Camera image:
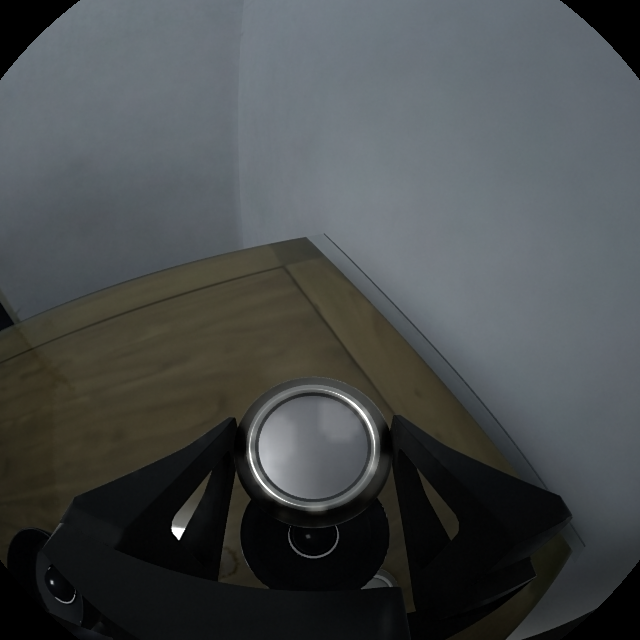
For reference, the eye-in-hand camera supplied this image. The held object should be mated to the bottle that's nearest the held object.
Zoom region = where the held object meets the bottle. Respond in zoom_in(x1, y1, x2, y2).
zoom_in(170, 260, 550, 640)
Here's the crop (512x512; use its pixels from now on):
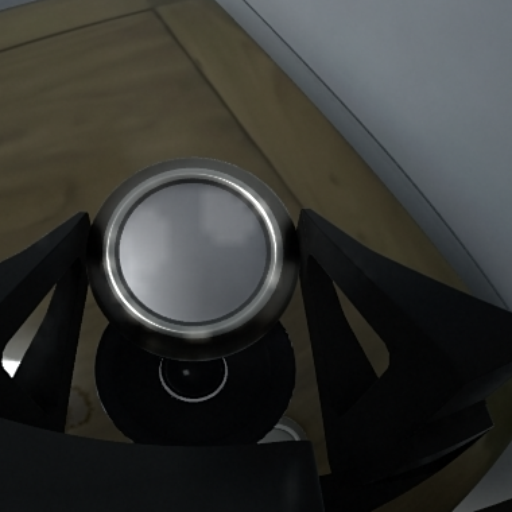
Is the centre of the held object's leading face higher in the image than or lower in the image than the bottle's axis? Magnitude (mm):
34.7 mm higher
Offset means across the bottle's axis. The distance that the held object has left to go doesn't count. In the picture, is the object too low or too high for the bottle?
It's too high in the picture.
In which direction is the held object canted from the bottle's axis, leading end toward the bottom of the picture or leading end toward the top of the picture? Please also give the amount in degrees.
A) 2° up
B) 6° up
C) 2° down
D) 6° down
B
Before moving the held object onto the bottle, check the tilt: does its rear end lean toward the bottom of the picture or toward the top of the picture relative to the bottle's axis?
down
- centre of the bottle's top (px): [197, 370]
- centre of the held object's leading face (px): [192, 257]
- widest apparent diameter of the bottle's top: 204 px
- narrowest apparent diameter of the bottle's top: 183 px
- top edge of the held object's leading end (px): [194, 164]
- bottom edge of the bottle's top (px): [196, 463]
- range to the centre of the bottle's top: 11.7 cm
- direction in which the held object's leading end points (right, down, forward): [-0.02, 0.62, 0.78]
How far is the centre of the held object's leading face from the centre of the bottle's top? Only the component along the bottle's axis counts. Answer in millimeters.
Can't tell exactly when looking along the axis: about 2 to 14 mm. A side view would help.
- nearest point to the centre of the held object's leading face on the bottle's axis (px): [198, 370]
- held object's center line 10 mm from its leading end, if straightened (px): [195, 247]
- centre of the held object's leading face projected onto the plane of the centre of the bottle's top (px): [191, 263]
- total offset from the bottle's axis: 34.7 mm
